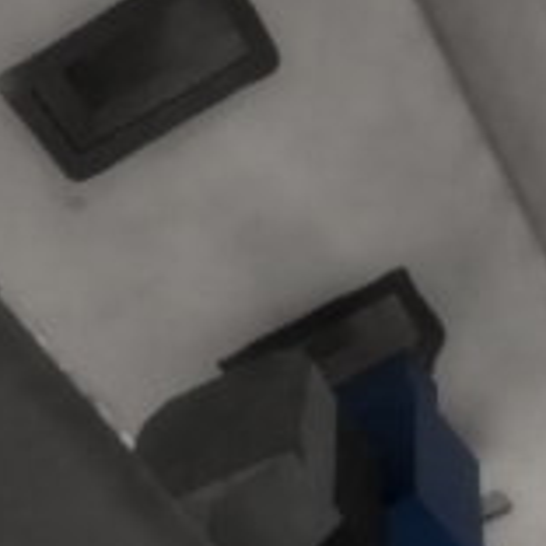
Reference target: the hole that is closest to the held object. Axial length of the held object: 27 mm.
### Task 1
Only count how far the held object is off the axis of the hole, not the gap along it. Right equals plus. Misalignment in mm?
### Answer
1.8 mm
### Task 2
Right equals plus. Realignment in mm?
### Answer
-1.8 mm
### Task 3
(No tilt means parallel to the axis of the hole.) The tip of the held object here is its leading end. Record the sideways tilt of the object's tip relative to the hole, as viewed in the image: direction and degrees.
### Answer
Right, 5°
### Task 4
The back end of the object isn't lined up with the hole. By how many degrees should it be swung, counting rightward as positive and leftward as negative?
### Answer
+5°
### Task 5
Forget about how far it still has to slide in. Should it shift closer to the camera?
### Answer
Yes
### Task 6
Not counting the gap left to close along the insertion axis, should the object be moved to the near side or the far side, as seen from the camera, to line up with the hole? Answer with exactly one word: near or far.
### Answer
near
